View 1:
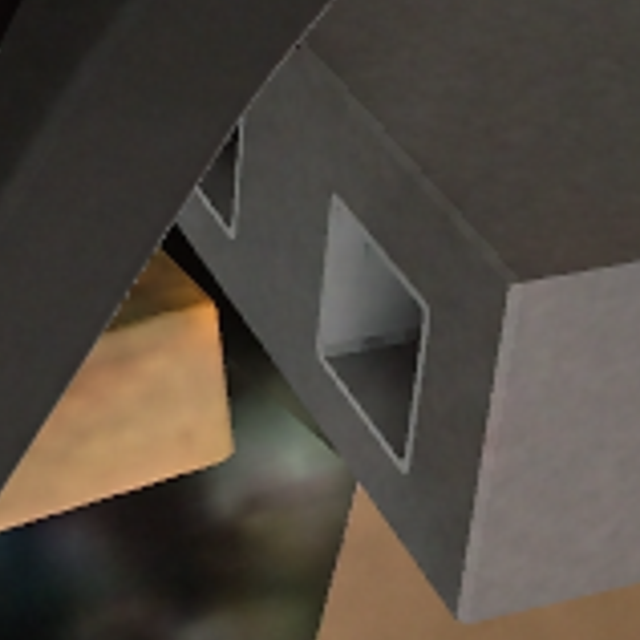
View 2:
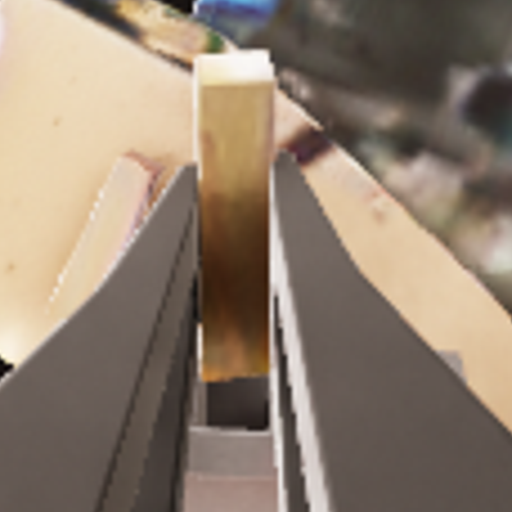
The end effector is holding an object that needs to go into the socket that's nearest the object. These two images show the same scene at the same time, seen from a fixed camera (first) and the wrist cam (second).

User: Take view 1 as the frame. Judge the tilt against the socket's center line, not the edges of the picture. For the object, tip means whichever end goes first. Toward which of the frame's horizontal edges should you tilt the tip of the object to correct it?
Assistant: Toward the bottom edge
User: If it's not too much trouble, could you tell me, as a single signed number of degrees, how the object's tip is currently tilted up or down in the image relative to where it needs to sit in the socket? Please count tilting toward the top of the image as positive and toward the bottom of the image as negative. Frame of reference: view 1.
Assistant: +6°
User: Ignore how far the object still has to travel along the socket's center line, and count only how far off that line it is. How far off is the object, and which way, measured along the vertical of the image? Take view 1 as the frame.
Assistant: 1.3 mm toward the top
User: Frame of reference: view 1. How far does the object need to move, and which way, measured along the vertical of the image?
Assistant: 1.3 mm toward the bottom
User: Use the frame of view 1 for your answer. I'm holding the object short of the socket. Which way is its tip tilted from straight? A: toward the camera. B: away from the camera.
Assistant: A
